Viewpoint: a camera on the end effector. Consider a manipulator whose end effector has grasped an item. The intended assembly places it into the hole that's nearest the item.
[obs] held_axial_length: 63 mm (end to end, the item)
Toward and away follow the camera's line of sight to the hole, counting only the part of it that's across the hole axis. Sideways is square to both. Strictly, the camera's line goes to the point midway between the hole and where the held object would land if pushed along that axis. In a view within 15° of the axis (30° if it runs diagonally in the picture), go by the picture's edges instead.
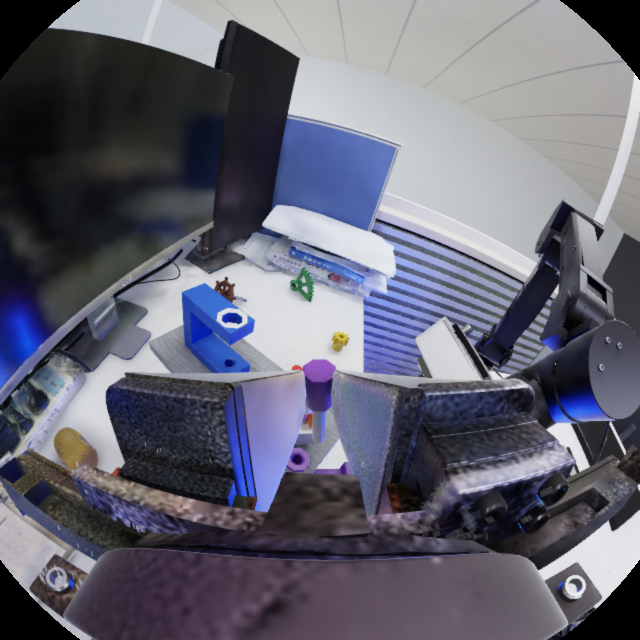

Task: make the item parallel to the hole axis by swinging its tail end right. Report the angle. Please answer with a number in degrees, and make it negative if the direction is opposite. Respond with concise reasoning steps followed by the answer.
Bottom at (318, 440)
50 mm back along its center line: (319, 389)
If it were straight, that would be at (346, 390)
The difference has a component of 24.4 px left
At about 2.21 px/mm, that's 24.4 / 2.21 = 11.0 mm
Its tail end leans asin(11.0 / 50) = 13° that way, so its bottom points right
Answer: +13
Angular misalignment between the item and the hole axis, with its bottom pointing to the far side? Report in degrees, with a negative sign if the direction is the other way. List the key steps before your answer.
Bottom at (318, 440)
50 mm back along its center line: (319, 389)
If it were straight, that would be at (346, 390)
The difference has a component of 8.5 px to the near side
At about 1.64 px/mm, that's 8.5 / 1.64 = 5.2 mm
Its tail end leans asin(5.2 / 50) = 6° that way, so its bottom points to the far side
Answer: +6
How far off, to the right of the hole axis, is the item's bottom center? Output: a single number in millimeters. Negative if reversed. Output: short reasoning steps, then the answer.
Bottom at (318, 440), hole at (297, 458)
Gap along the axis ≈ 37.3 mm
Pushed straight in, it lands at (304, 464)
Its miss has a component of 8.9 px right
Scale that way ≈ 1.44 px/mm
Offset = 8.9 / 1.44 = 6.2 mm
Answer: +6.2
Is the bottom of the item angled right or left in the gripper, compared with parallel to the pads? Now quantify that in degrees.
0°
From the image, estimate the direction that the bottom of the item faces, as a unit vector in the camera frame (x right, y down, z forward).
[-0.01, 0.80, 0.61]
